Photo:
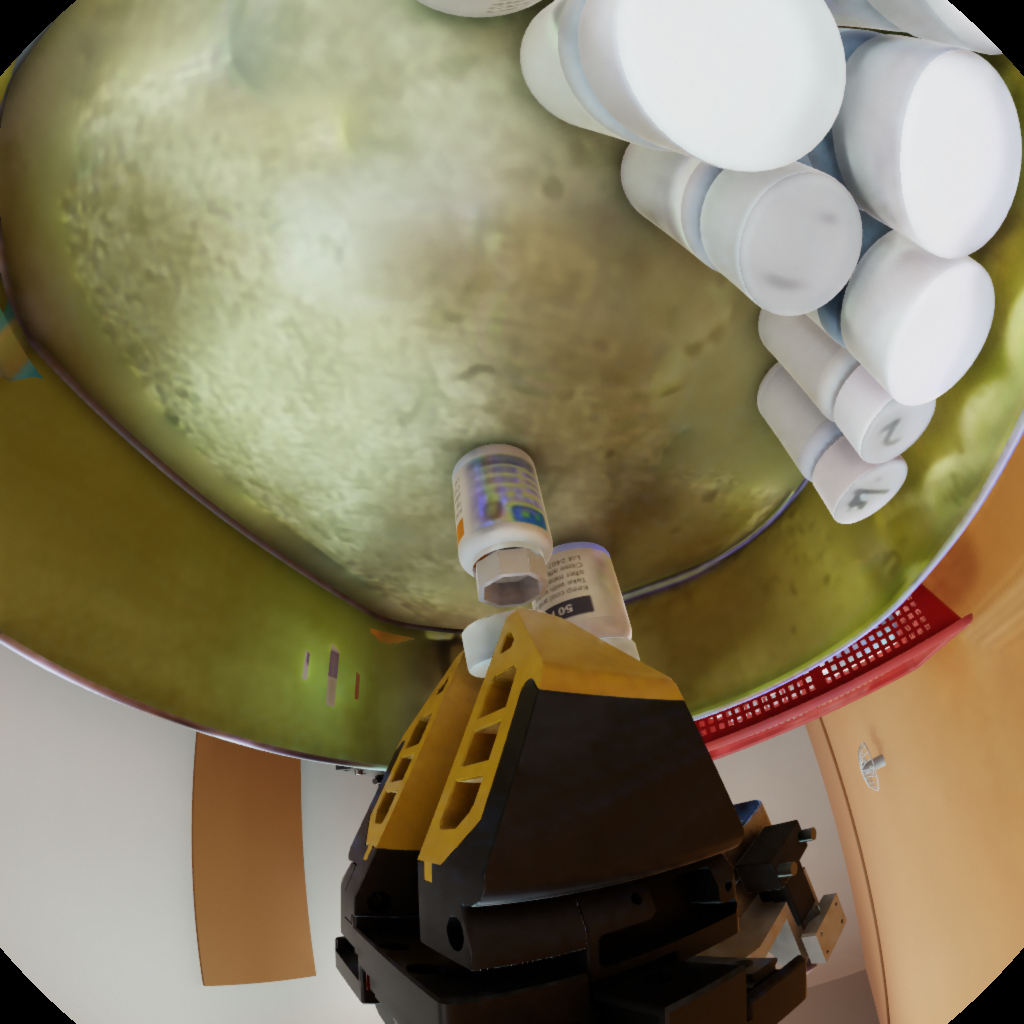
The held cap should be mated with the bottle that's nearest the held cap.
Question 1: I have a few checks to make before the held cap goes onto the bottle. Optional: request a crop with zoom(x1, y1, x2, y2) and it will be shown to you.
zoom(410, 480, 580, 650)
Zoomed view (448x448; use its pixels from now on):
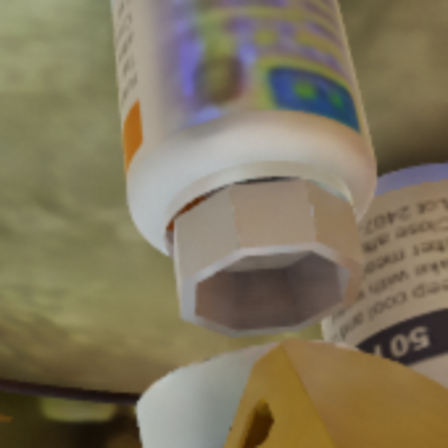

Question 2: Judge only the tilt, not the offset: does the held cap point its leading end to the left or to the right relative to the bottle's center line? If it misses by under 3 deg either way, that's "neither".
Left

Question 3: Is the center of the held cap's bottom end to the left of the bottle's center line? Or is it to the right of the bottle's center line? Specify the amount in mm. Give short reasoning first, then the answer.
Leading end at (252, 385), bottle at (270, 293)
Gap along the axis ≈ 5.1 mm
Pushed straight on, it lands at (245, 341)
Its miss has a component of 31.2 px to the left
Scale that way ≈ 10.0 px/mm
Offset = 31.2 / 10.0 = 3.1 mm
Answer: Left, 3.1 mm

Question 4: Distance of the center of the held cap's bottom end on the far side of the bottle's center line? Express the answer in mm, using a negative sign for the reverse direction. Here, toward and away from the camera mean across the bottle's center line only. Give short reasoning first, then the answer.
Leading end at (252, 385), bottle at (270, 293)
Gap along the axis ≈ 5.1 mm
Pushed straight on, it lands at (245, 341)
Its miss has a component of 43.6 px further from the camera
Scale that way ≈ 4.59 px/mm
Offset = 43.6 / 4.59 = 9.5 mm
Answer: +9.5

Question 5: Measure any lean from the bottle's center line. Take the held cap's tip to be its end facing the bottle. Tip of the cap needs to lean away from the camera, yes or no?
Yes

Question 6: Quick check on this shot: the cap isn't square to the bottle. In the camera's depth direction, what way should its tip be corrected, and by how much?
Away from the camera, 6°

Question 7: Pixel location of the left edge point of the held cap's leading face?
(136, 409)

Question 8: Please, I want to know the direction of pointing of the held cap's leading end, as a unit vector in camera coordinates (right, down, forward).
[-0.21, -0.82, 0.53]
